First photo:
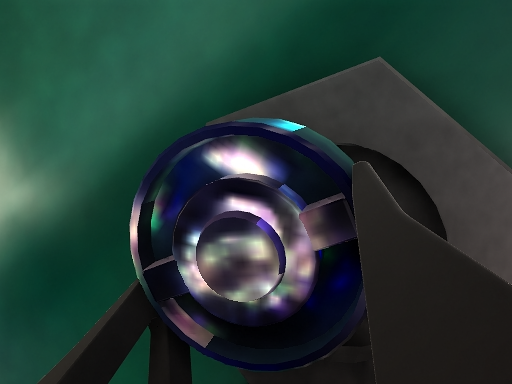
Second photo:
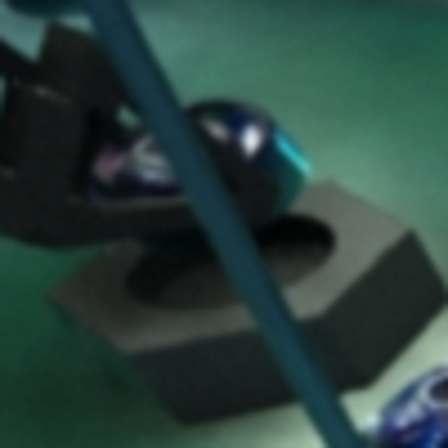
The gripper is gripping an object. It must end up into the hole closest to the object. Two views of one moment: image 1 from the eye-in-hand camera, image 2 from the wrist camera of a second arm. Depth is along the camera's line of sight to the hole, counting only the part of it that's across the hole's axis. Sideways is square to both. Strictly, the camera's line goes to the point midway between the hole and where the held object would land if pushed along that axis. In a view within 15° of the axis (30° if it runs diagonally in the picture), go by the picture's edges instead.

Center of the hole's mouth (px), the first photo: (328, 252)
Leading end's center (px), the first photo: (264, 232)
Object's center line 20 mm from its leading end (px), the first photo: (240, 256)
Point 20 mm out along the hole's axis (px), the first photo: (310, 265)
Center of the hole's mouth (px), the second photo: (233, 259)
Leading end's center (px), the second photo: (220, 197)
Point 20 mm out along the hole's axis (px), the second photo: (198, 210)
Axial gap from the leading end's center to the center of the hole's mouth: 1.6 cm
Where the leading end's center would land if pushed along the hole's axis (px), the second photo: (247, 236)
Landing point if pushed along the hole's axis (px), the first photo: (283, 226)

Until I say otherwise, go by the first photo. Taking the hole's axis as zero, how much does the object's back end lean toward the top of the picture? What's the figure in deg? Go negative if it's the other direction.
-11

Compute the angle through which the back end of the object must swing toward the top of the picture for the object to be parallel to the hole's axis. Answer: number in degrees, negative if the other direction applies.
+11

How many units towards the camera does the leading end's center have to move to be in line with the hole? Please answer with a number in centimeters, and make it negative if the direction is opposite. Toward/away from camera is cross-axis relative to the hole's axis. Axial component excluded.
+1.0

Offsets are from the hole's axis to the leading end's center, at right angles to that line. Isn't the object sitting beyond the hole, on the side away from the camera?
Yes

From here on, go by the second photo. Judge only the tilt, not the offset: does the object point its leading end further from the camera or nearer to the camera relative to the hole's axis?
Further

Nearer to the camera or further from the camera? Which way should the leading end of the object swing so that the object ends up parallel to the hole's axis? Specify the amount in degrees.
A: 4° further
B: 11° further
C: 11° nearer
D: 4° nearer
D

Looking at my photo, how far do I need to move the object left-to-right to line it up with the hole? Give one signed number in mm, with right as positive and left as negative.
-9 mm

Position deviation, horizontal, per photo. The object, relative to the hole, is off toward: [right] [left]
Right
